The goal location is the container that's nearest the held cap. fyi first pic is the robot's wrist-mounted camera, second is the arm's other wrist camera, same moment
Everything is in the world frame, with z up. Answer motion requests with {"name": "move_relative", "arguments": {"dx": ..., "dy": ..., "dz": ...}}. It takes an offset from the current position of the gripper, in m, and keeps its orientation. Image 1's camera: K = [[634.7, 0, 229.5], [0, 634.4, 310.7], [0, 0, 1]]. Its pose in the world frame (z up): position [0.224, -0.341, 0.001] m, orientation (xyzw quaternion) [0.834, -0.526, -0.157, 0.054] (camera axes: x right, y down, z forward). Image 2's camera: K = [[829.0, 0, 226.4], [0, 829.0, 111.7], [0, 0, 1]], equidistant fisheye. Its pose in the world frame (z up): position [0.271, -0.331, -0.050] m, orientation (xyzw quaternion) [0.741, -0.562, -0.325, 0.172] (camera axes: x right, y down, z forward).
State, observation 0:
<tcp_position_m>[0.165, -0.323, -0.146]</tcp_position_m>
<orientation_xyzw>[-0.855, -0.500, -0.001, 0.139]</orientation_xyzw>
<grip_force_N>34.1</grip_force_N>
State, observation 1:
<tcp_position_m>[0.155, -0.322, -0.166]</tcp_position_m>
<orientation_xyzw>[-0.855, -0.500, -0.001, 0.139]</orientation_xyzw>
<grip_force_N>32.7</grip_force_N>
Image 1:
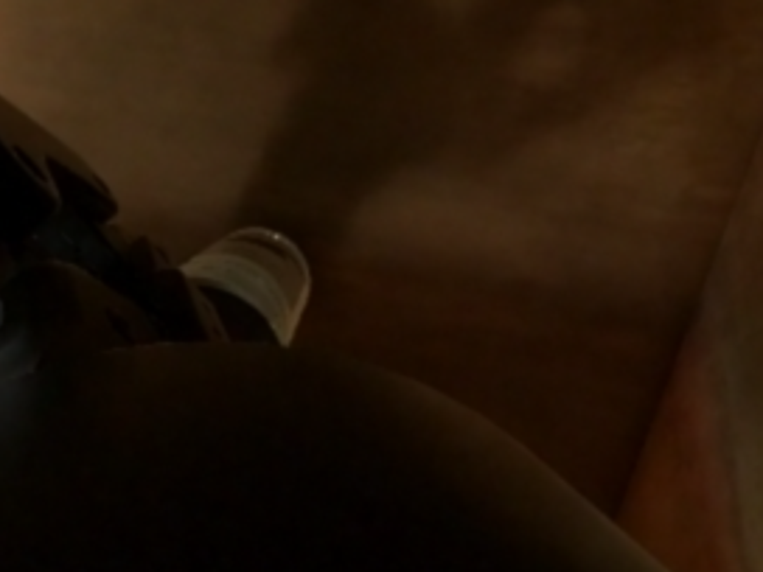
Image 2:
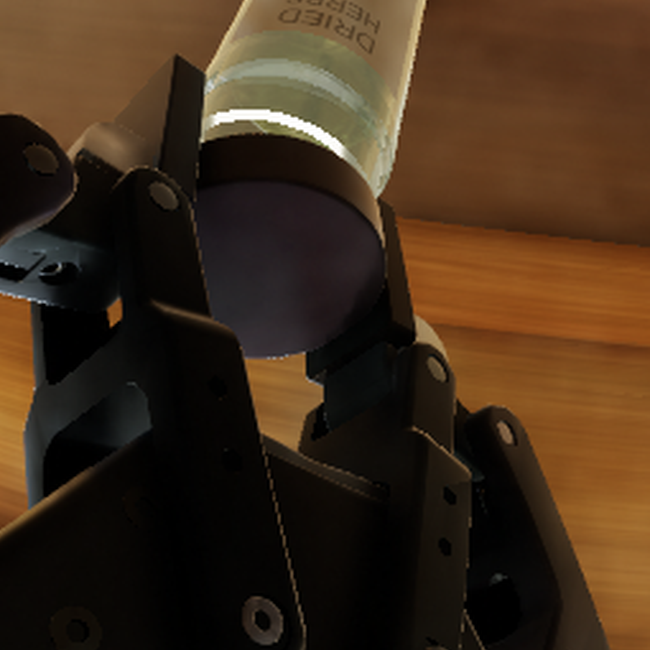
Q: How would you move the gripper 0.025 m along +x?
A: {"name": "move_relative", "arguments": {"dx": 0.025, "dy": 0.000, "dz": 0.000}}

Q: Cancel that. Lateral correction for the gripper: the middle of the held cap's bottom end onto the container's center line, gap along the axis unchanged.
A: {"name": "move_relative", "arguments": {"dx": 0.002, "dy": 0.000, "dz": 0.000}}

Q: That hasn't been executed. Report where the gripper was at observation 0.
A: [0.165, -0.323, -0.146]
